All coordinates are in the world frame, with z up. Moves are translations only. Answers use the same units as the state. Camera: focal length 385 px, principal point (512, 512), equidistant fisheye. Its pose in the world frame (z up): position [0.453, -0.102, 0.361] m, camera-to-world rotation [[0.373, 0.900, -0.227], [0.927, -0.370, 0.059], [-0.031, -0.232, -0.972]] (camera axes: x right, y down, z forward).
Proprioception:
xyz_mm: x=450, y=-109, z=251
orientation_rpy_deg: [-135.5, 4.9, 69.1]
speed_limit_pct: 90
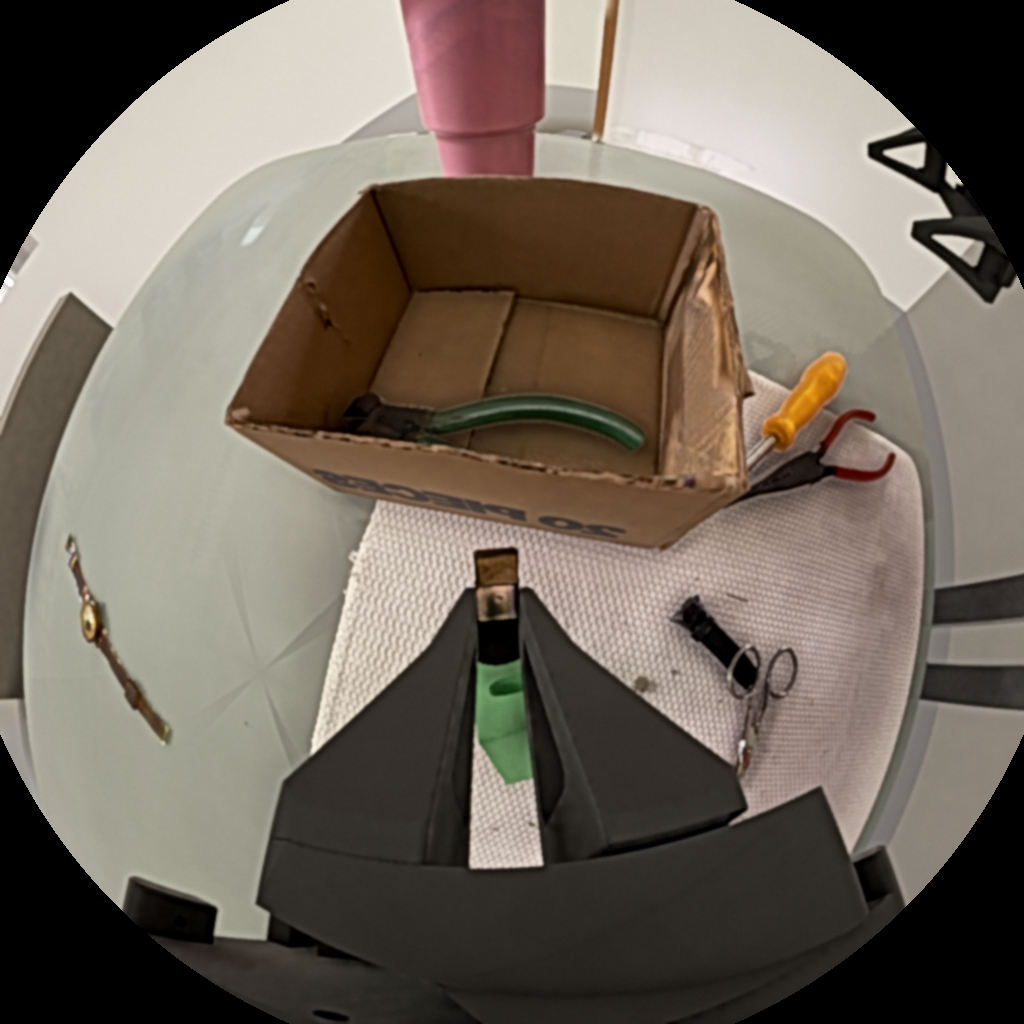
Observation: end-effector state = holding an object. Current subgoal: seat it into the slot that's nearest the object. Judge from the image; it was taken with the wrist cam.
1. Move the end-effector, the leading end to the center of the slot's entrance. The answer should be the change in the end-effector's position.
x=8, y=5, z=1
